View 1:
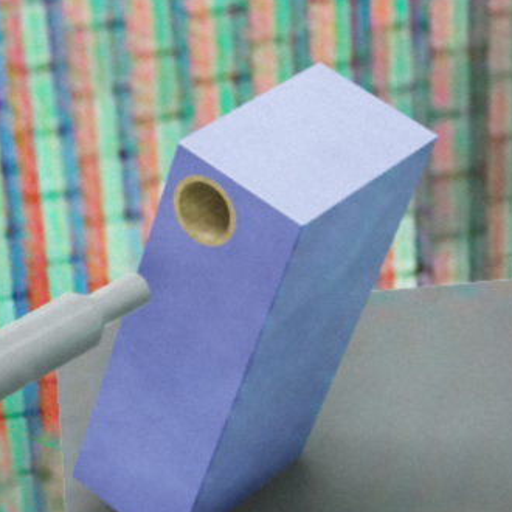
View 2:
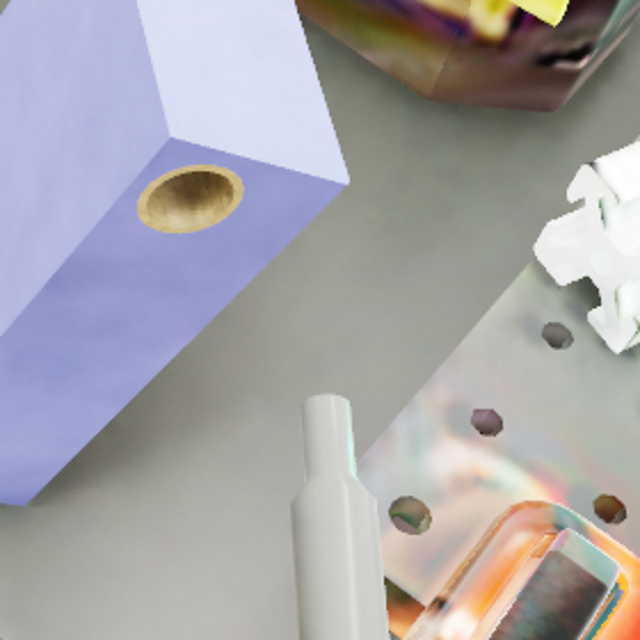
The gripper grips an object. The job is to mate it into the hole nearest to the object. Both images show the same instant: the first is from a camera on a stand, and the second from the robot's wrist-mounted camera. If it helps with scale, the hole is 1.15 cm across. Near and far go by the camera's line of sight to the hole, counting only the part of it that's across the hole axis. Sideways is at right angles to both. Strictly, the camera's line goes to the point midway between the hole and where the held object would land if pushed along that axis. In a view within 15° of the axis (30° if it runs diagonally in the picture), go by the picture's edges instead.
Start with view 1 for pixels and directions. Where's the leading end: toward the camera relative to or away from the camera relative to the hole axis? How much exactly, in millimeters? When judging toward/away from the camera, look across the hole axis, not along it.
toward, 8.4 mm

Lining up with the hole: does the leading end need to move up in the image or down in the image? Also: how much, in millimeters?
up, 5.3 mm

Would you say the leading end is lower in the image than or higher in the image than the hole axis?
lower

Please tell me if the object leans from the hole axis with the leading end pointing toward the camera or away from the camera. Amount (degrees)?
toward, 9.1°

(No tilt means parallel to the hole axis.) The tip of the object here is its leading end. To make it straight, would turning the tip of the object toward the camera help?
No
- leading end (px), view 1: (138, 288)
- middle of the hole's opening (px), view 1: (204, 210)
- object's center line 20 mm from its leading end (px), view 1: (48, 337)
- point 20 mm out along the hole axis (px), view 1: (137, 251)
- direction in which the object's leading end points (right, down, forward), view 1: [0.74, -0.40, 0.54]
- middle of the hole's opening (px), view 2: (190, 199)
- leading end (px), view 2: (324, 406)
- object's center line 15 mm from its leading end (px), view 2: (333, 519)
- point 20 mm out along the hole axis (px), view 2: (222, 328)
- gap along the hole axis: 32.7 mm
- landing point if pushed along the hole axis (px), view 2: (265, 192)
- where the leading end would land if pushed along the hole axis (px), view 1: (249, 217)
